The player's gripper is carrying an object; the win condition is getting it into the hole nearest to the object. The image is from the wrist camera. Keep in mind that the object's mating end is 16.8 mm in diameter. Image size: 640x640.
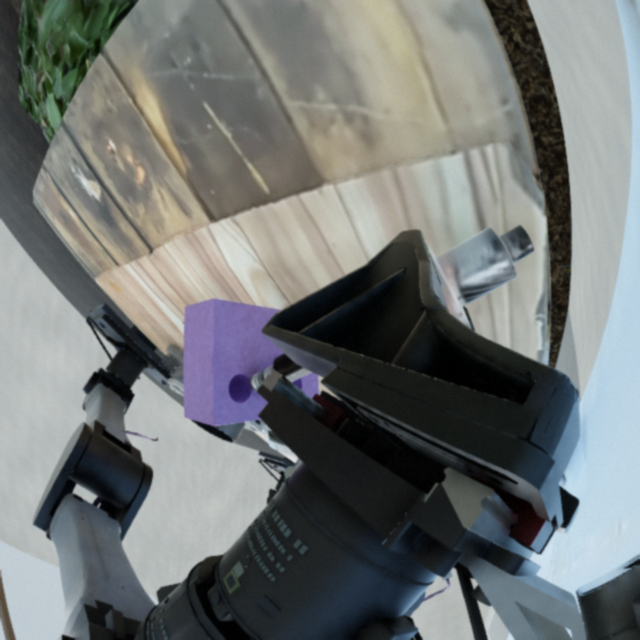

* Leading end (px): [256, 383]
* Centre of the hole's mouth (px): [240, 388]
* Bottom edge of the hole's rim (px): [239, 403]
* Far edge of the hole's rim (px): [251, 389]
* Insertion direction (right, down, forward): [-0.78, 0.10, 0.61]
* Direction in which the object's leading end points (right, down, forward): [-0.78, 0.45, 0.43]
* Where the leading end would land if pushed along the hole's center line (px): [253, 383]
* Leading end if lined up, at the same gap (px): [243, 388]
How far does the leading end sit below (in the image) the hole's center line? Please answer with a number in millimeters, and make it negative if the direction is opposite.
-3.7
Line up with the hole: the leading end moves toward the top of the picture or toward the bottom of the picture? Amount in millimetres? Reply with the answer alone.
Down, 3.7 mm
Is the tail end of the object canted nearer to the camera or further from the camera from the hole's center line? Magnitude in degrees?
Further, 4.3°
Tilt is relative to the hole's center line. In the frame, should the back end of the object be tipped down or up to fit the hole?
down
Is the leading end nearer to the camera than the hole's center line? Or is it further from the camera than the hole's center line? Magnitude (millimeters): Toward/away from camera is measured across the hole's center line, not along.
Further, 9.8 mm
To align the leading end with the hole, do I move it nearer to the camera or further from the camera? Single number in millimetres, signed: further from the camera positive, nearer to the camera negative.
-9.8
